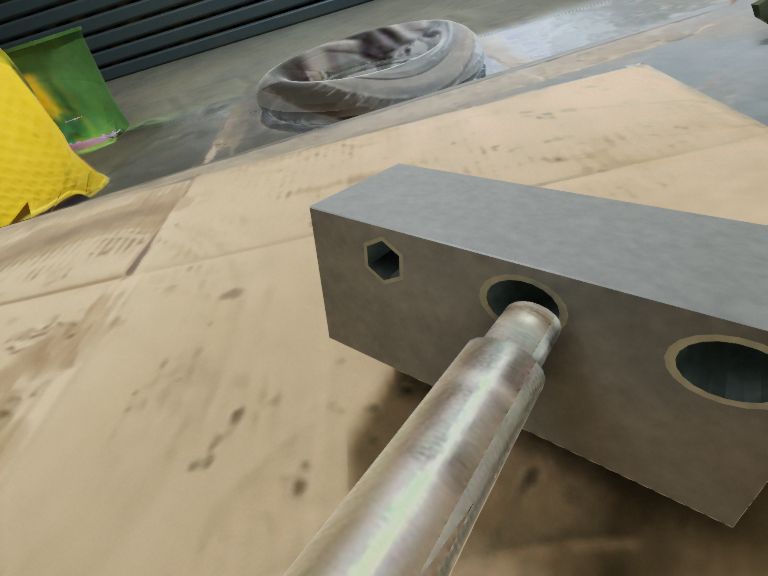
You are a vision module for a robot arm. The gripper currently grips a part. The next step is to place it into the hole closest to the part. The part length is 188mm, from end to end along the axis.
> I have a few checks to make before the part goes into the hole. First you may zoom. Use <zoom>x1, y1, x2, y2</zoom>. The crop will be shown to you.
<zoom>300, 210, 640, 550</zoom>
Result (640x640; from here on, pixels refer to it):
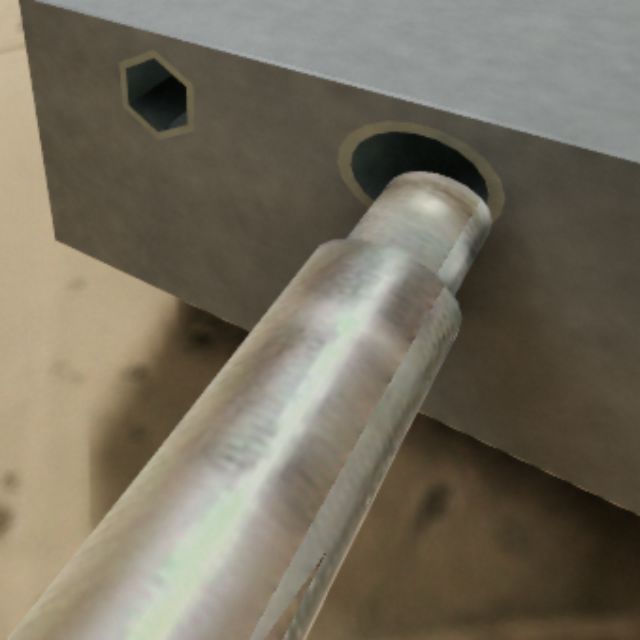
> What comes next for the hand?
Move the part 0.38 cm to the left and 0.24 cm further from the camera. Then guide it straight in.
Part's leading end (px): [438, 206]
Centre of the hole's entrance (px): [416, 179]
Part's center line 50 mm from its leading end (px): [204, 562]
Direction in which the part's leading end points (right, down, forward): [0.58, -0.48, 0.66]
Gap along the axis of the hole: 0.50 cm
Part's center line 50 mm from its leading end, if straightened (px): [197, 553]
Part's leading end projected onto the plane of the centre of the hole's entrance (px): [453, 184]
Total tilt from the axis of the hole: 1 deg
